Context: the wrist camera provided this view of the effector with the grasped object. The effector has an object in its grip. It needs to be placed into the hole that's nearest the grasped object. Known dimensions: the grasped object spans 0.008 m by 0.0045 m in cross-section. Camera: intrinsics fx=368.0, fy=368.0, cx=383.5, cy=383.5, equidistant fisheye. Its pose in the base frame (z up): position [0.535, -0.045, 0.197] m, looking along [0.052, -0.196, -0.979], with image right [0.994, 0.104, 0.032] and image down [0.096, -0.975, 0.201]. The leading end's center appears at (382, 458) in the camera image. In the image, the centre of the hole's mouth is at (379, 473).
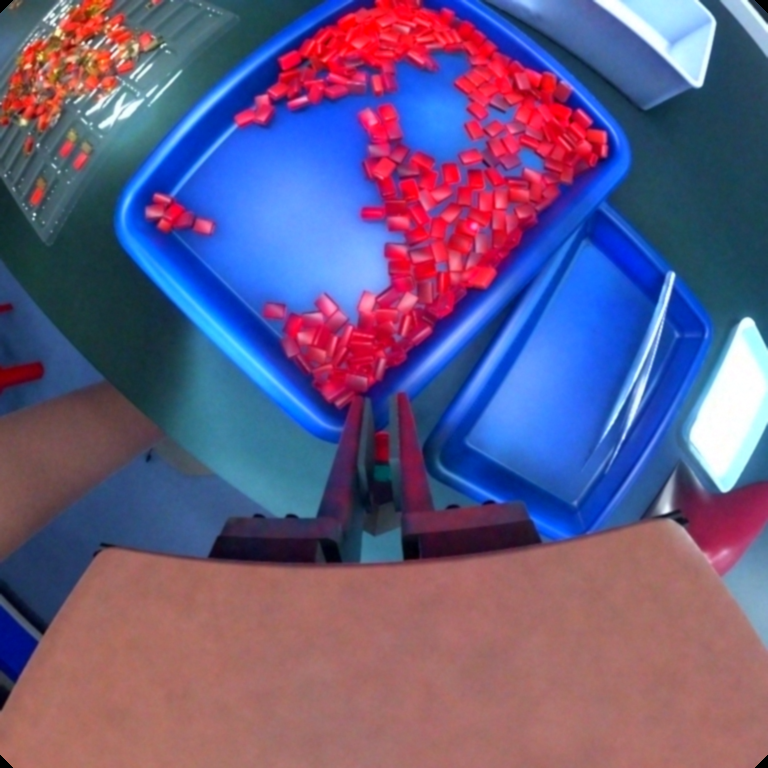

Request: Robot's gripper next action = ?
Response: Tilt the object's back end 9° towards the camera, pivoting on its leading end. Twist it 2° counterclockwise, as seen from its back end. Then guide it straight in.
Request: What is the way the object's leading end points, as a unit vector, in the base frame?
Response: [0.01, -0.99, -0.13]
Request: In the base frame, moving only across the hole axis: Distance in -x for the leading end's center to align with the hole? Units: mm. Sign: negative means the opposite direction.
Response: 0.4
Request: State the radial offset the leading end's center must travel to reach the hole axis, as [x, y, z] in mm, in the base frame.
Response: [-0.4, -0.1, 0.2]
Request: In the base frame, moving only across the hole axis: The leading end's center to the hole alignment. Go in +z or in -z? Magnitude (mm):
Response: +z, 0.2 mm
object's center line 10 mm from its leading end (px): (385, 437)
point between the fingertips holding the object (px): (382, 419)
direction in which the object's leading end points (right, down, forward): [-0.10, 0.94, 0.32]
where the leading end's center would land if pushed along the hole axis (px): (380, 472)
